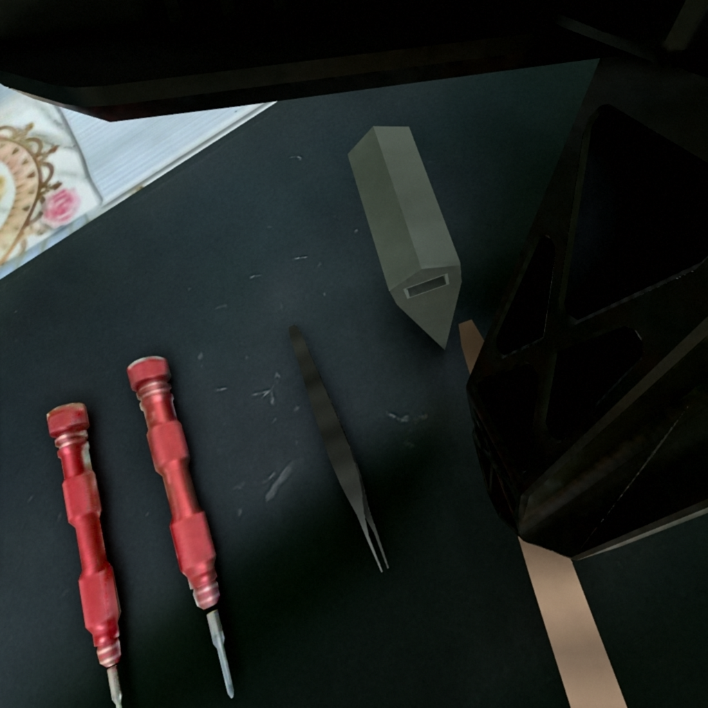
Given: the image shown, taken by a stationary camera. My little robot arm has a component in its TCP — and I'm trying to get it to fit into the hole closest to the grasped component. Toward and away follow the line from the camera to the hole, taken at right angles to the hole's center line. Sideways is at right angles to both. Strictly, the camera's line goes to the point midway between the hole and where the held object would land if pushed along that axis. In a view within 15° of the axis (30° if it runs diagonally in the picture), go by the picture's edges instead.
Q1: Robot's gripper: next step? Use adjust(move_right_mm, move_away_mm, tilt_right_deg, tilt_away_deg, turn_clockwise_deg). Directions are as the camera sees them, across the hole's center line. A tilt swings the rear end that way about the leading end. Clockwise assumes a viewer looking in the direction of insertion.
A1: adjust(-5.8, -8.1, 1, 0, 7)
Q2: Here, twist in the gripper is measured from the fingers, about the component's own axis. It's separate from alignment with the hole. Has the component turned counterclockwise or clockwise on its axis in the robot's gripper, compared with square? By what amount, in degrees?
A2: Counterclockwise, 28 degrees
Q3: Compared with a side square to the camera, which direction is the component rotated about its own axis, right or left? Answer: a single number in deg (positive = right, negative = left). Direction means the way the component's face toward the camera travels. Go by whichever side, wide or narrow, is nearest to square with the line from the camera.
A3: -2
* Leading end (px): (465, 323)
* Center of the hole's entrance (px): (426, 286)
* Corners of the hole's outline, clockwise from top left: (406, 288), (444, 275), (446, 284), (409, 297)
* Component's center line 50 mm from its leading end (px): (542, 541)
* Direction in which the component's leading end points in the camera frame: [-0.23, -0.93, 0.30]
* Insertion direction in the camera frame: [-0.24, -0.92, 0.31]
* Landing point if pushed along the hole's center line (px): (453, 290)
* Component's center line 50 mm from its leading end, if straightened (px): (544, 541)
